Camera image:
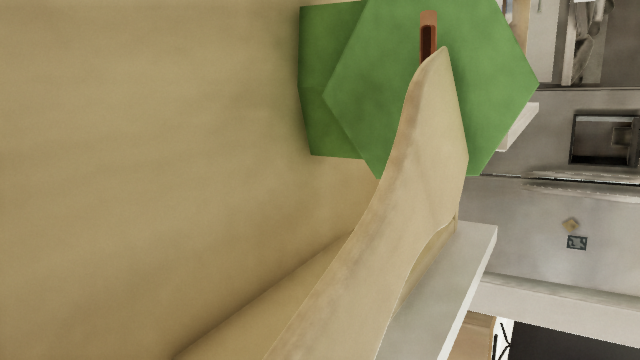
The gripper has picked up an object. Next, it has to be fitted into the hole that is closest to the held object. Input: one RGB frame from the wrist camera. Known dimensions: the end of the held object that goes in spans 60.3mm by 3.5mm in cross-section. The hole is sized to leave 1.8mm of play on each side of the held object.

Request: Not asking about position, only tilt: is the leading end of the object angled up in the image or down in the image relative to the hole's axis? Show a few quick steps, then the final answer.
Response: Leading end at (456, 103)
50 mm back along its center line: (439, 136)
If it were straight, that would be at (479, 124)
The difference has a component of 14.4 px down in the image
At about 2.43 px/mm, that's 14.4 / 2.43 = 5.9 mm
Its tail end leans asin(5.9 / 50) = 7° that way, so its leading end points up in the image
Final answer: up

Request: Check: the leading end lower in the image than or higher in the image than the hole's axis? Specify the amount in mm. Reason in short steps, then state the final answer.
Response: Leading end at (456, 103), hole at (427, 90)
Gap along the axis ≈ 4.4 mm
Pushed straight in, it lands at (454, 102)
Its miss has a component of 11.9 px down in the image
Scale that way ≈ 1.97 px/mm
Offset = 11.9 / 1.97 = 6.0 mm
Final answer: 6.0 mm lower

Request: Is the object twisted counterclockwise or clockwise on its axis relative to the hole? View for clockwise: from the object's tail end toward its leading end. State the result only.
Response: counterclockwise

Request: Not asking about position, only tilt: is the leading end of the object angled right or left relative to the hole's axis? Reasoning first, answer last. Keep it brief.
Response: Leading end at (456, 103)
50 mm back along its center line: (439, 136)
If it were straight, that would be at (479, 124)
The difference has a component of 37.4 px left
At about 2.53 px/mm, that's 37.4 / 2.53 = 14.8 mm
Its tail end leans asin(14.8 / 50) = 17° that way, so its leading end points right
Final answer: right
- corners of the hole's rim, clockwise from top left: (421, 25), (435, 23), (434, 150), (420, 150)
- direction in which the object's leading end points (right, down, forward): [0.39, -0.41, 0.82]
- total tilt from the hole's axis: 19 degrees
